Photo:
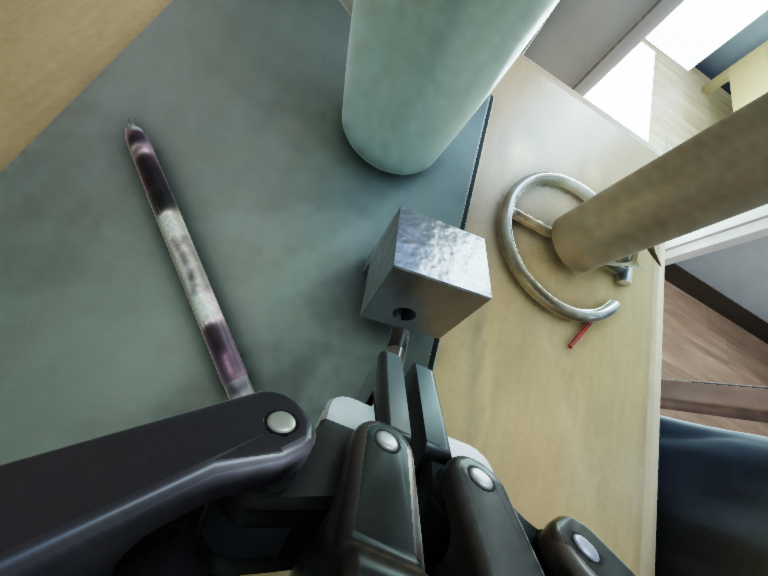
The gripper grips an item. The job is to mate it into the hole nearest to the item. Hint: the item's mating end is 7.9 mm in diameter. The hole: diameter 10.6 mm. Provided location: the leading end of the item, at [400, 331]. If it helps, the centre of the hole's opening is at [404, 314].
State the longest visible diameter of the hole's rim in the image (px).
24 px
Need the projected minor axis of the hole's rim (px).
13 px
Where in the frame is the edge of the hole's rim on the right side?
[416, 315]
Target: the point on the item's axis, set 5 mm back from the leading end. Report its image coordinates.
[398, 340]
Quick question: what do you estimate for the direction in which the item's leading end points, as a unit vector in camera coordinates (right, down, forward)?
[0.21, -0.64, 0.74]
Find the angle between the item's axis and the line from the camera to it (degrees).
50 degrees
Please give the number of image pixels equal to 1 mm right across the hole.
2.3
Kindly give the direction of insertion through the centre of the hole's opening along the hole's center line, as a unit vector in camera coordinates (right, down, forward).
[0.11, -0.80, 0.59]
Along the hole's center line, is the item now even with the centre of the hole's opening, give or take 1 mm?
No
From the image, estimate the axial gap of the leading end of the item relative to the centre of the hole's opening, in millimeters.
9.3 mm
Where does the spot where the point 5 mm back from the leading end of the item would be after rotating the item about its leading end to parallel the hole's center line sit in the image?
[399, 342]
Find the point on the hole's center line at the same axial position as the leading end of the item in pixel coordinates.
[402, 333]
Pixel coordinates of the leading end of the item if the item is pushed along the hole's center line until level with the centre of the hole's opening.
[402, 312]
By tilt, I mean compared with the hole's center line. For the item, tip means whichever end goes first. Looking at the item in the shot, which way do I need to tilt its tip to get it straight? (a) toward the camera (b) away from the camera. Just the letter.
a
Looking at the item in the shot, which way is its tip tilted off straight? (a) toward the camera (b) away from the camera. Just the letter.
b
